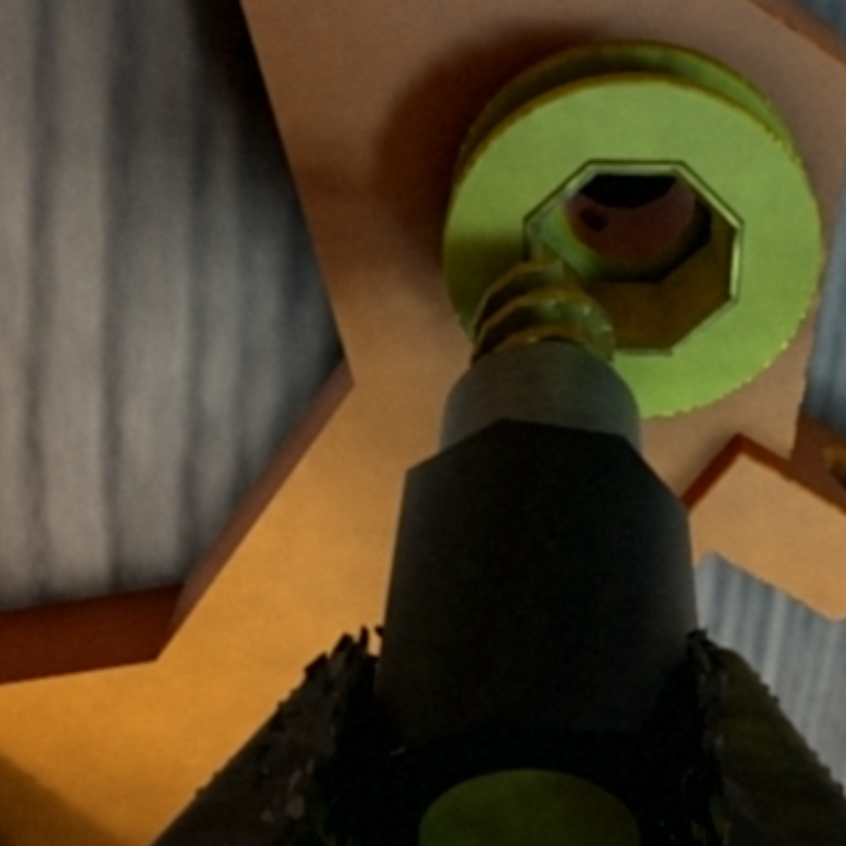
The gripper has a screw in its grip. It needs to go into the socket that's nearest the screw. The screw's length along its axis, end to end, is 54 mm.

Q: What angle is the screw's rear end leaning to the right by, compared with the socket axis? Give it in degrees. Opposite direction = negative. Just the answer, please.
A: -1

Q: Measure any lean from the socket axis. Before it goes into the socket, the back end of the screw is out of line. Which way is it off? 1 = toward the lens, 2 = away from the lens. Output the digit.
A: 2

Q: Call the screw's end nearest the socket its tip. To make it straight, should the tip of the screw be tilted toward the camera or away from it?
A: The tip should be tilted 7° away from the camera.

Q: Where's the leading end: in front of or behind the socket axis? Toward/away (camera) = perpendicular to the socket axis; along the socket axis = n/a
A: behind

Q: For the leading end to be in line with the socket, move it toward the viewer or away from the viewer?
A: toward
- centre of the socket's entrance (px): (631, 262)
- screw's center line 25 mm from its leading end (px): (539, 503)
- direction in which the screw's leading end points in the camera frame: [0.01, -0.54, 0.84]
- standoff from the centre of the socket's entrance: 2.2 mm
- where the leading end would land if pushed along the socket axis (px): (544, 297)
